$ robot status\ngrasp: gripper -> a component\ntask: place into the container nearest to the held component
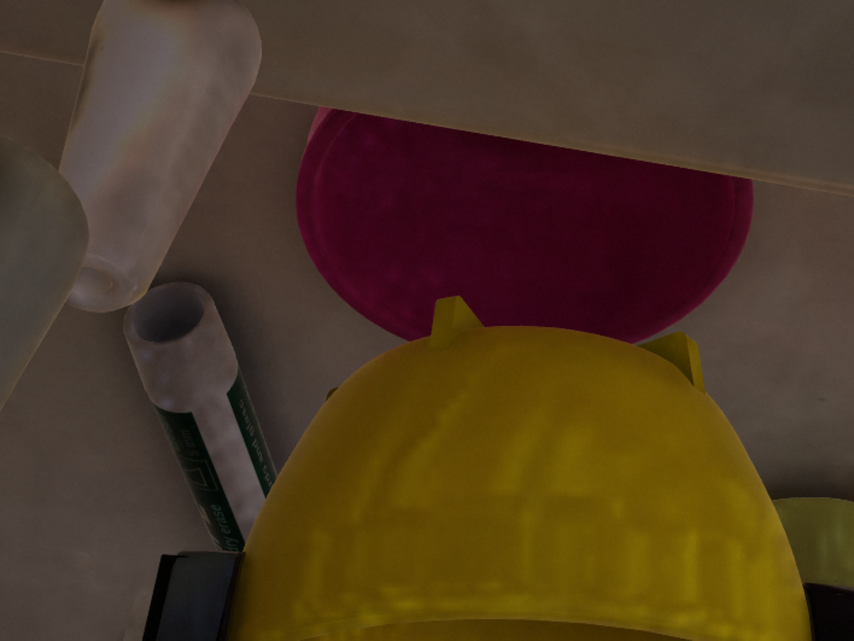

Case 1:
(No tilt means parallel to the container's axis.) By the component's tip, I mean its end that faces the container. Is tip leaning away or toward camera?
toward
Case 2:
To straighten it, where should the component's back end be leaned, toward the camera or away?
It should be leaned toward the camera.
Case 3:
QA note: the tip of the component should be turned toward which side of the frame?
Left
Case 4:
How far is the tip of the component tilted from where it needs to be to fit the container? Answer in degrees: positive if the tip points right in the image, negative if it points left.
+2°
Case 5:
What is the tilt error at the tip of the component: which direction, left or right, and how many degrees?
Right, 2°
